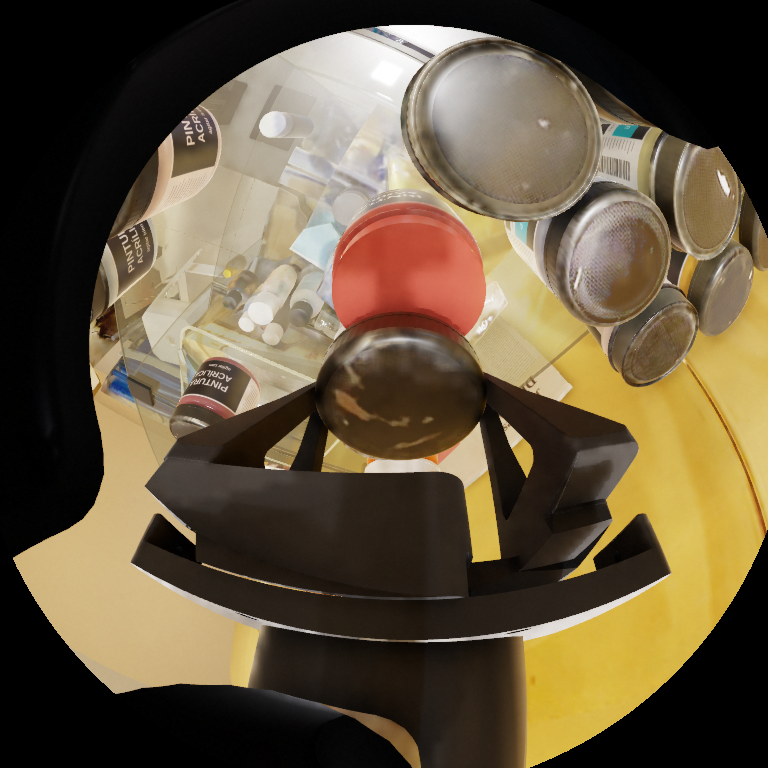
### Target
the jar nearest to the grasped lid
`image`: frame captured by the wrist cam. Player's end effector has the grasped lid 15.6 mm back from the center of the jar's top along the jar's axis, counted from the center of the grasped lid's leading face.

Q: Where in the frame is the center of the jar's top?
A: [409, 298]
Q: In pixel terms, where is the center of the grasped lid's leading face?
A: [400, 386]
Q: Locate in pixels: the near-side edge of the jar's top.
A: [407, 221]
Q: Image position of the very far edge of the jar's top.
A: [410, 357]
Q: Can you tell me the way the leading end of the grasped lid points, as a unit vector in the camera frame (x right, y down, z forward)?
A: [0.05, -0.62, 0.78]
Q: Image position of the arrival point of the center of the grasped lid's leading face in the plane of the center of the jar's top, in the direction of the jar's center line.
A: [400, 362]
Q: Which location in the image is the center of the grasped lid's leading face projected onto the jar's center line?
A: [410, 320]
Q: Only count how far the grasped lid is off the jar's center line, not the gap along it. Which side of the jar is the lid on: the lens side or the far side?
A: the far side
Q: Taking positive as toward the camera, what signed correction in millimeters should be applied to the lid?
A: +33.5 mm
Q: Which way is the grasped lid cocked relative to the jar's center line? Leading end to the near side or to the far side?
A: far side
